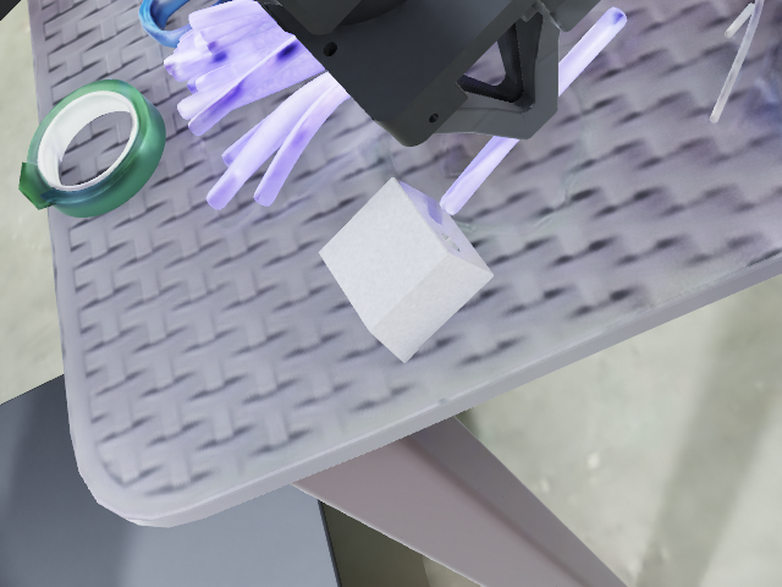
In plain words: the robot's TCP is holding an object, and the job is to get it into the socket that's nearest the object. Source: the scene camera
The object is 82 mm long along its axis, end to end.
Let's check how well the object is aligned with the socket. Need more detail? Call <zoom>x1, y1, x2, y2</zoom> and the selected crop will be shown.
<zoom>370, 110, 530, 270</zoom>
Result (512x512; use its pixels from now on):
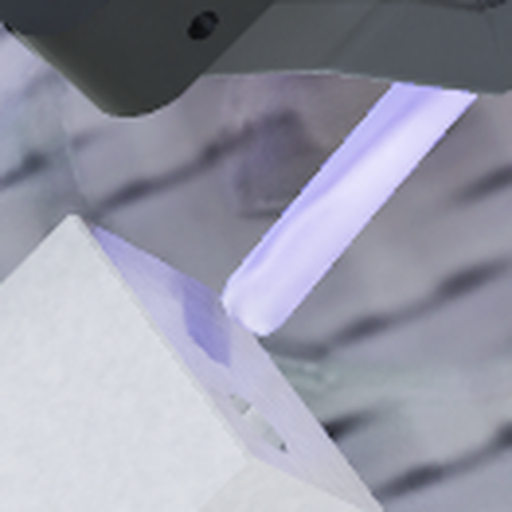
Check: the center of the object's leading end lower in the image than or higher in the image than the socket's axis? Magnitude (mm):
8.5 mm higher
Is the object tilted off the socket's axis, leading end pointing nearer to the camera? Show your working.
If it were straight, the object would be seen about 78° from end-on
It's seen about 83° from end-on
Its tail end leans 83 - 78 = 5° further from the camera, so its leading end points nearer to the camera
Answer: Yes
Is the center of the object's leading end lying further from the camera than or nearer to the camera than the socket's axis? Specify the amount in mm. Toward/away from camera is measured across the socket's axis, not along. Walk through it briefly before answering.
Leading end at [237, 322], socket at [257, 422]
Gap along the axis ≈ 4.8 mm
Pushed straight in, it lands at [204, 355]
Its miss has a component of 8.6 px further from the camera
Scale that way ≈ 2.2 px/mm
Offset = 8.6 / 2.2 = 3.9 mm
Answer: 3.9 mm further
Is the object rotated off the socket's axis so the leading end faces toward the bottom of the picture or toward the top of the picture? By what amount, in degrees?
4° down
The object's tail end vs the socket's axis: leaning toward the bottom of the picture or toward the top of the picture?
Up
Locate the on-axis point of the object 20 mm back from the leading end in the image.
[371, 172]
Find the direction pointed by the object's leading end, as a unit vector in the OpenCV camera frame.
[-0.65, 0.73, 0.20]
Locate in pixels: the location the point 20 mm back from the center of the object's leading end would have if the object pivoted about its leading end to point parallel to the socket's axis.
[379, 182]
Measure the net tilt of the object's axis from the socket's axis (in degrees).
6
